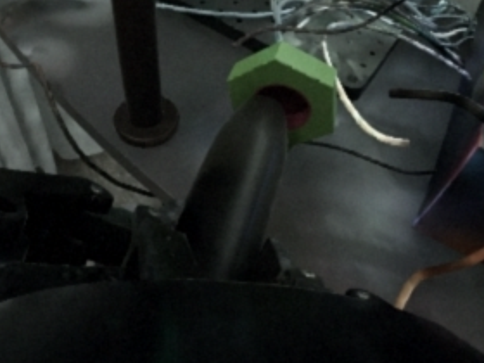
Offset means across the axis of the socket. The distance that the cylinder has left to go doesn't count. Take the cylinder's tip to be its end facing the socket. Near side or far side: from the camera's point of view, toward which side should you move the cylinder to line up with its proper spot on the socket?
Near side

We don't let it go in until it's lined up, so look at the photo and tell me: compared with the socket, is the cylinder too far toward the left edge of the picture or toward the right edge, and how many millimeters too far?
Toward the left edge, 8.3 mm

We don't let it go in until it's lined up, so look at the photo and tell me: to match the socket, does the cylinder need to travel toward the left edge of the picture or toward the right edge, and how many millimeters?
Toward the right edge, 8.3 mm

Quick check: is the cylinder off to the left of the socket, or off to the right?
It's off to the left.
